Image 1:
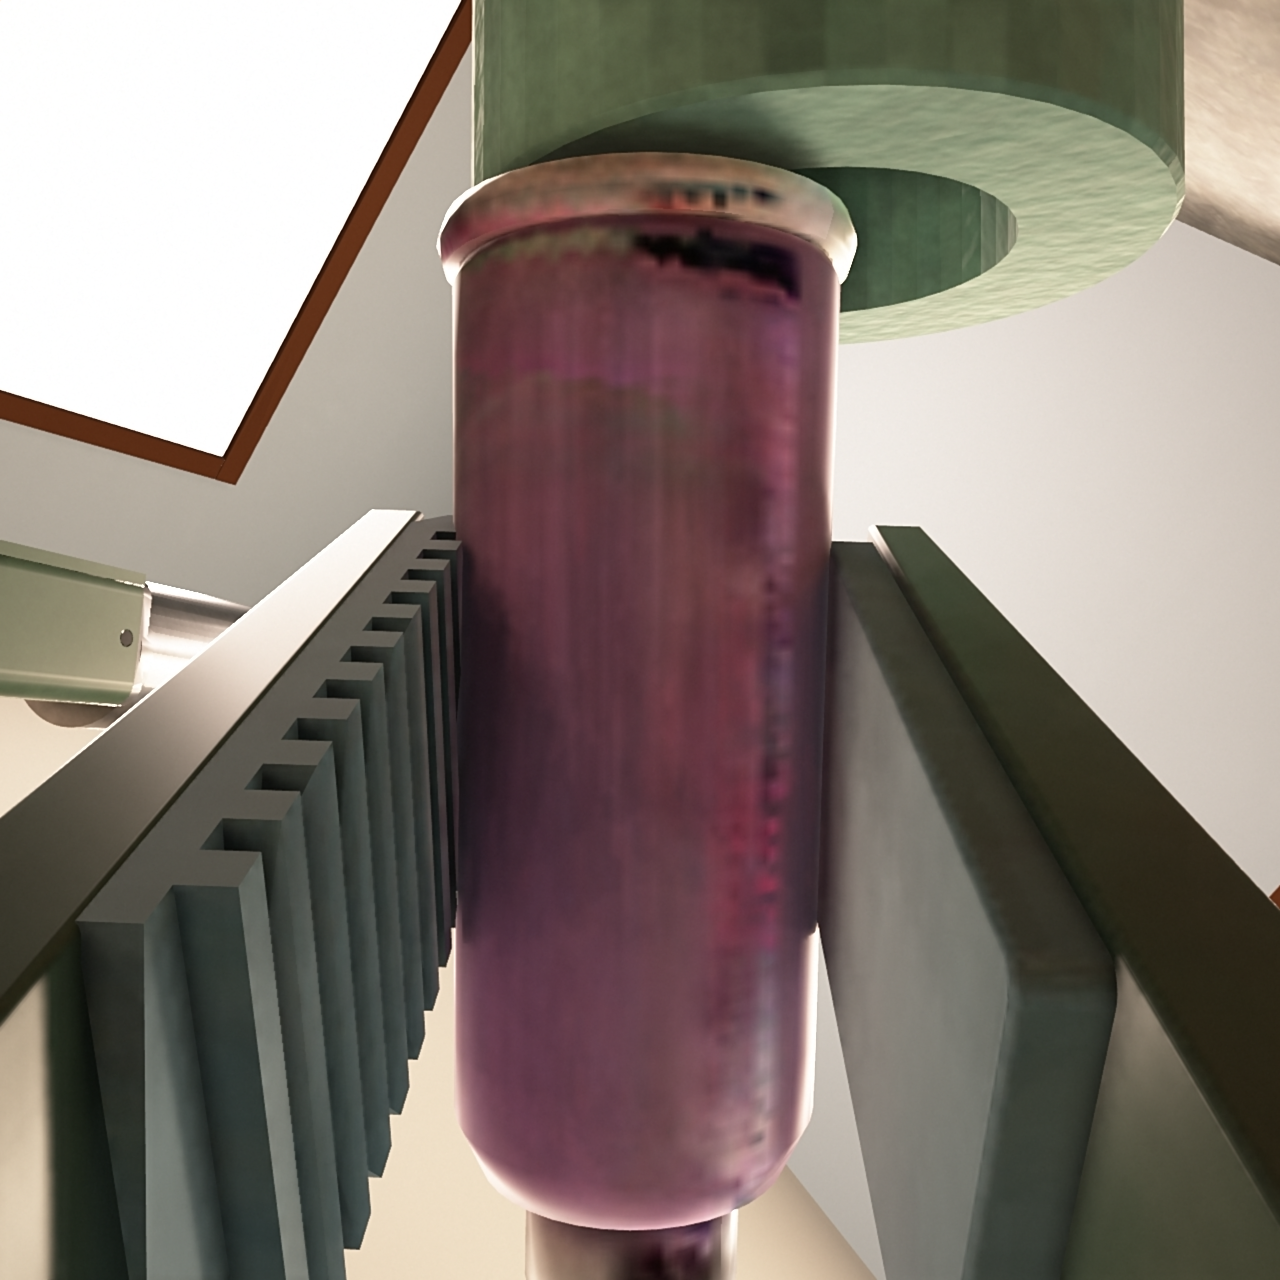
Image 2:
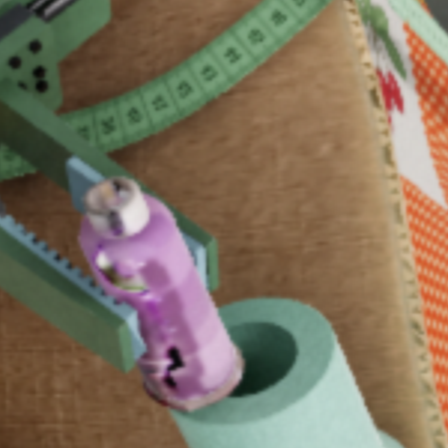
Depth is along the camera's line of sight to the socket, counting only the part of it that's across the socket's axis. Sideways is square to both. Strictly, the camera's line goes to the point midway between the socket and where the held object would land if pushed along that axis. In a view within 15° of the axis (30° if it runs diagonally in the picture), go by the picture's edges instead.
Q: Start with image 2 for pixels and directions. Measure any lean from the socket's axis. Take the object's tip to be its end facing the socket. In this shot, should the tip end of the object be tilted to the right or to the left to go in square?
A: It should be tilted to the right.
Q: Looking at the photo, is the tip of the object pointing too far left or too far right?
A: It's pointing too far left.
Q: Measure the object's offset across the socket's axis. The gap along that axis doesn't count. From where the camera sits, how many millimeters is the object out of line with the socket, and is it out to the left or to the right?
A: 14.2 mm, to the left
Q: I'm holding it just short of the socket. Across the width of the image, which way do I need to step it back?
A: To the right.
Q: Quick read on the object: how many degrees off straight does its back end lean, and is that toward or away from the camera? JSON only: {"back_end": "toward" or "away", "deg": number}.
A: {"back_end": "toward", "deg": 2}
